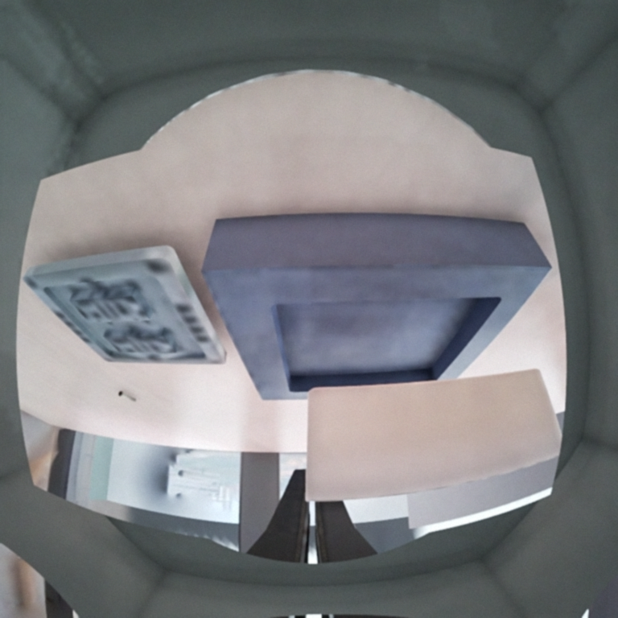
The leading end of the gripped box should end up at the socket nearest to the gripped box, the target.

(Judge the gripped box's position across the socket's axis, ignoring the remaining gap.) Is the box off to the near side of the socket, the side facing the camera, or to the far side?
far

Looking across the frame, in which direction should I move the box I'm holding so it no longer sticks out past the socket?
To the left.

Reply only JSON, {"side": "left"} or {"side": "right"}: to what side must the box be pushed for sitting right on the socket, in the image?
{"side": "left"}

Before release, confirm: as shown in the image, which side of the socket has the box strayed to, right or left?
Right
